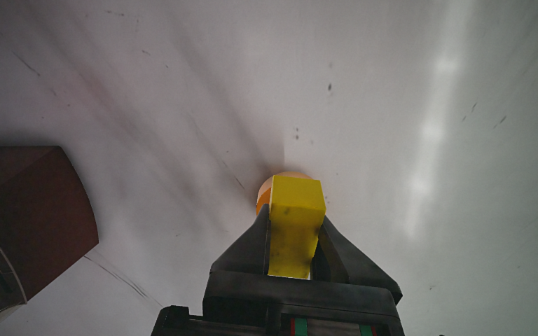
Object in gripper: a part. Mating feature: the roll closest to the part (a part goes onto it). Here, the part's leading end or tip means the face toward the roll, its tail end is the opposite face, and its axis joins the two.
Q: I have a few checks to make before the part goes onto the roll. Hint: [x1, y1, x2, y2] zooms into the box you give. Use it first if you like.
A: [200, 140, 360, 300]
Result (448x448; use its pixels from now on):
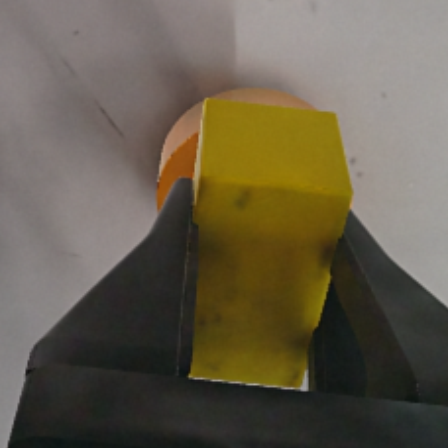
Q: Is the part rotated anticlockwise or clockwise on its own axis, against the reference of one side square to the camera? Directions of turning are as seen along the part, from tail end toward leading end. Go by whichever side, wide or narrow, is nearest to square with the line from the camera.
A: Clockwise
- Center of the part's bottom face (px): (252, 204)
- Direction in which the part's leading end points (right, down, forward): [0.04, -0.50, 0.86]
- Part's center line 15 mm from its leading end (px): (253, 246)
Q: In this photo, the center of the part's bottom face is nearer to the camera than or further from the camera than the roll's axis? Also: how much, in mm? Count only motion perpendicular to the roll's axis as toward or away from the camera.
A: 10 mm nearer
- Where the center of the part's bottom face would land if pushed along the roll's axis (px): (250, 170)
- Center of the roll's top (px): (253, 201)
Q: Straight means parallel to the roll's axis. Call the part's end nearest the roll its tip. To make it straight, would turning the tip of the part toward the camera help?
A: No
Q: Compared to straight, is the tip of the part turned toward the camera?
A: Yes
